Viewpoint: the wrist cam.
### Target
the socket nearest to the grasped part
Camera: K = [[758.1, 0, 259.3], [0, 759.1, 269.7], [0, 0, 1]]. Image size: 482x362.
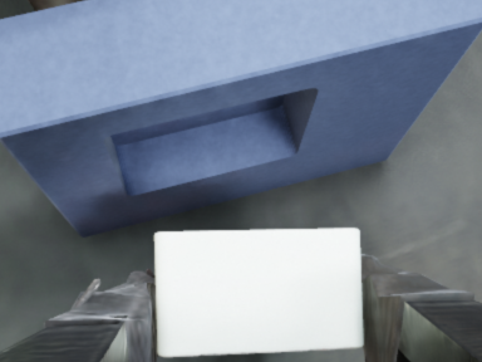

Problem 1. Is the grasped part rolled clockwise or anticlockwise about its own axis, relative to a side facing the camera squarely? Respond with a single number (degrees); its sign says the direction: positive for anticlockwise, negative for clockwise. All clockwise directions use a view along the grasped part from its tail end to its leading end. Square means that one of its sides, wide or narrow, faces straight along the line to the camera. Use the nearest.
-7

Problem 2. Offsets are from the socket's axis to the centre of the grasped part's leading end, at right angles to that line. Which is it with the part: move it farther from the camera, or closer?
Move it farther from the camera, 10.4 mm.

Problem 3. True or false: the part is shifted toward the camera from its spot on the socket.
True

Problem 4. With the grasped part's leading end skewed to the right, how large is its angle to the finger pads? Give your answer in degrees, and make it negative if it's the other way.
0

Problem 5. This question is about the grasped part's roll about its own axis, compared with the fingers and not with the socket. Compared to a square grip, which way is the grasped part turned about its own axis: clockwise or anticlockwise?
Clockwise

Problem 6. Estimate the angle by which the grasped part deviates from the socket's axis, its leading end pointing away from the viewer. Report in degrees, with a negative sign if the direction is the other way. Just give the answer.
-6

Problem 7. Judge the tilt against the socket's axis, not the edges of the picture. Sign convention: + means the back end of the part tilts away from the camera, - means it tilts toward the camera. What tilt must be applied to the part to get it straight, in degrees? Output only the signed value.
-6

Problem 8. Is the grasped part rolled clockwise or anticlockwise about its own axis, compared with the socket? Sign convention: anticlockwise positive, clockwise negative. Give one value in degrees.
-3

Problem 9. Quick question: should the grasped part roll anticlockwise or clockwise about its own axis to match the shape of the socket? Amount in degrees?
Anticlockwise, 3 degrees
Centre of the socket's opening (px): [213, 147]
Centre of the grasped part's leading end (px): [248, 237]
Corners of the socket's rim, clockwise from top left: [101, 137], [320, 84], [296, 155], [128, 197]
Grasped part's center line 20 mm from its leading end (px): [251, 338]
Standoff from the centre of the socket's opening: 23.2 mm
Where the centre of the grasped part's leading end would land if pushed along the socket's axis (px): [218, 129]
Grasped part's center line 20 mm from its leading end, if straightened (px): [275, 335]
